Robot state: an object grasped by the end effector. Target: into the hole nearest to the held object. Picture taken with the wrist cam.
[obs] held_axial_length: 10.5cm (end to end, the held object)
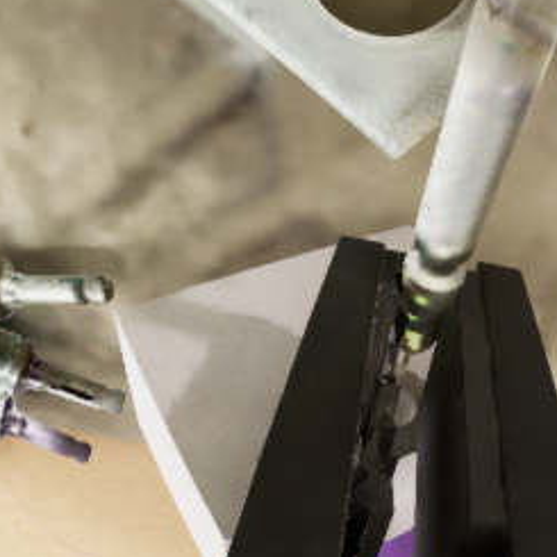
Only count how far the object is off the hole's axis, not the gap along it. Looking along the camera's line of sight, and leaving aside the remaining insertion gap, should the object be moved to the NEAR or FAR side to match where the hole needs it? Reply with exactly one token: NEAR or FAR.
NEAR
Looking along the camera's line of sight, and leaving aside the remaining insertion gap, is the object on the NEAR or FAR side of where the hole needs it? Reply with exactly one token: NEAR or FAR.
FAR
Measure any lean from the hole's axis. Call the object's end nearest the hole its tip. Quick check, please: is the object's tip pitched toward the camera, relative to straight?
No
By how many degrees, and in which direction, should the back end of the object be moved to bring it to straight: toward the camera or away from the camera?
13.6°, away from the camera
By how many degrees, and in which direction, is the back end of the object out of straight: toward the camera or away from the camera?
13.6°, toward the camera
